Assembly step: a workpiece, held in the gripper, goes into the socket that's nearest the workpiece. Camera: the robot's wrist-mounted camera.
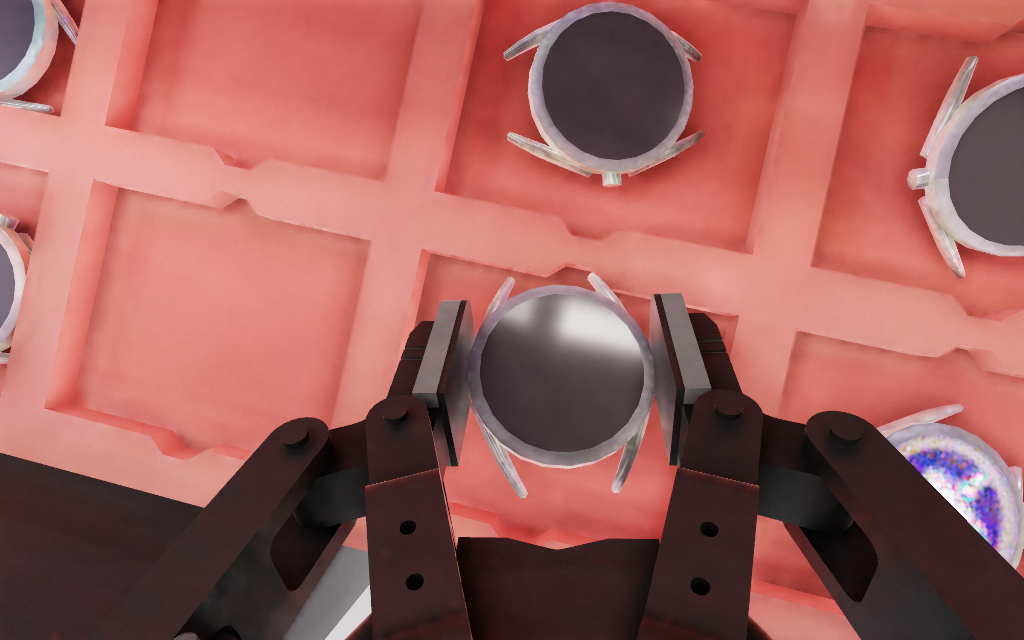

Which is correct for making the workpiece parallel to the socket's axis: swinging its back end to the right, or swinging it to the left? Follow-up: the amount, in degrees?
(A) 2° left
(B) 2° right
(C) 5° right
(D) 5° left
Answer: D
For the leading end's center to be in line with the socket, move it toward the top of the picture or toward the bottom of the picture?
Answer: Down
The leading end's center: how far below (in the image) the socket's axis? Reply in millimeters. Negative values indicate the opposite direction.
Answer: -8
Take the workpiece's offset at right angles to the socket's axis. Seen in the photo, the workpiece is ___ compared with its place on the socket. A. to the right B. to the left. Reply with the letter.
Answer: A
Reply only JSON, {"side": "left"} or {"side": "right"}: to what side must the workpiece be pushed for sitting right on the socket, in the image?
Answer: {"side": "left"}
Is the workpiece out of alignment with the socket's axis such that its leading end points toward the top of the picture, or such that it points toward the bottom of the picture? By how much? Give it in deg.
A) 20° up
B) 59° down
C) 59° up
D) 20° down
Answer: D
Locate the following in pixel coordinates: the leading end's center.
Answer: (559, 380)
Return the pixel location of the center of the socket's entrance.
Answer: (548, 406)
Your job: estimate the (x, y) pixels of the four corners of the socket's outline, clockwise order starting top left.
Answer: (424, 232), (744, 298), (679, 589), (364, 506)
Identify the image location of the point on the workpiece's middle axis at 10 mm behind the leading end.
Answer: (561, 369)
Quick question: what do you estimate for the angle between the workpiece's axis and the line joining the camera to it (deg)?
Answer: 16
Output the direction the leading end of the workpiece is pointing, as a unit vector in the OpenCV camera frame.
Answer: [0.01, 0.36, 0.93]
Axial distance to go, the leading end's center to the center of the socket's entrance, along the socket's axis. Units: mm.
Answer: Can't tell exactly from nearly end-on: roughly 3 to 22 mm. A side view would help.
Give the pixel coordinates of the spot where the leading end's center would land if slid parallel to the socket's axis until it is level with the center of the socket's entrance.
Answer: (560, 376)
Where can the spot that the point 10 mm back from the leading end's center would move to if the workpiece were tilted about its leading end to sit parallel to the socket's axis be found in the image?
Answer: (558, 384)
